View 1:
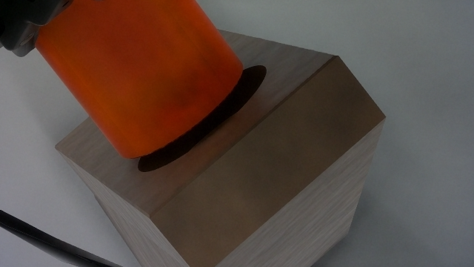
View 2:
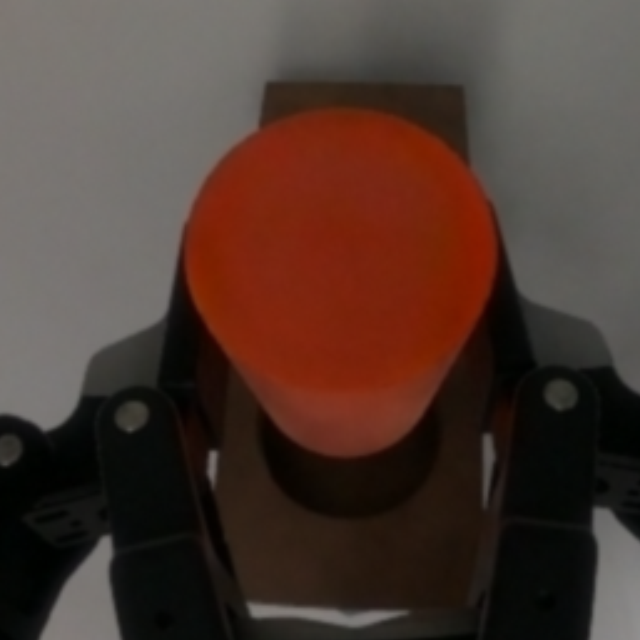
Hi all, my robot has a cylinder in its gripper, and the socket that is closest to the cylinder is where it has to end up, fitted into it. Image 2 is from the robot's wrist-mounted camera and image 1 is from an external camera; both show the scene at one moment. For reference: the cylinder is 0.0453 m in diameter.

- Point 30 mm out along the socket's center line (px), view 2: (345,395)
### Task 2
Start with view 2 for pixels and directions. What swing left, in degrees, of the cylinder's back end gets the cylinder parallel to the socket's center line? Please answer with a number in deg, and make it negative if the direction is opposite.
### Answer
1
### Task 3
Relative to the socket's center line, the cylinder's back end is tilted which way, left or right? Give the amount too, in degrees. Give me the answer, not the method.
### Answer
Right, 1°
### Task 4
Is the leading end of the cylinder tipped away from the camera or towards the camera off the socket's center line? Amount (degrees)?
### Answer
Away, 4°
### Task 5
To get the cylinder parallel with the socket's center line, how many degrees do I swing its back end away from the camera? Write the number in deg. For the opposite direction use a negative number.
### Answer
4
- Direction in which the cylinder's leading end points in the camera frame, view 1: [0.57, 0.76, 0.31]
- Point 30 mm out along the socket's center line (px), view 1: (137,38)
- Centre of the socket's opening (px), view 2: (349,426)
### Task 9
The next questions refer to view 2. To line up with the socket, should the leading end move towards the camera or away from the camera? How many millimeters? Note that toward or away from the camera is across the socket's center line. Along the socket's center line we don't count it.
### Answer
Towards, 14 mm
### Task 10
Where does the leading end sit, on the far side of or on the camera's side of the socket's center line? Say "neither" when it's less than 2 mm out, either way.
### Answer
Far side
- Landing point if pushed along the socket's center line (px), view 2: (346,372)
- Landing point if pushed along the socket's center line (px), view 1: (186,116)
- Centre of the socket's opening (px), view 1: (201,117)
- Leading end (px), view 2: (345,369)
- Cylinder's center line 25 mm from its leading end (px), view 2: (344,342)
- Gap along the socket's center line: 3 mm
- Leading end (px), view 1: (181,109)
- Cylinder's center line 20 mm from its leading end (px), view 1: (141,57)
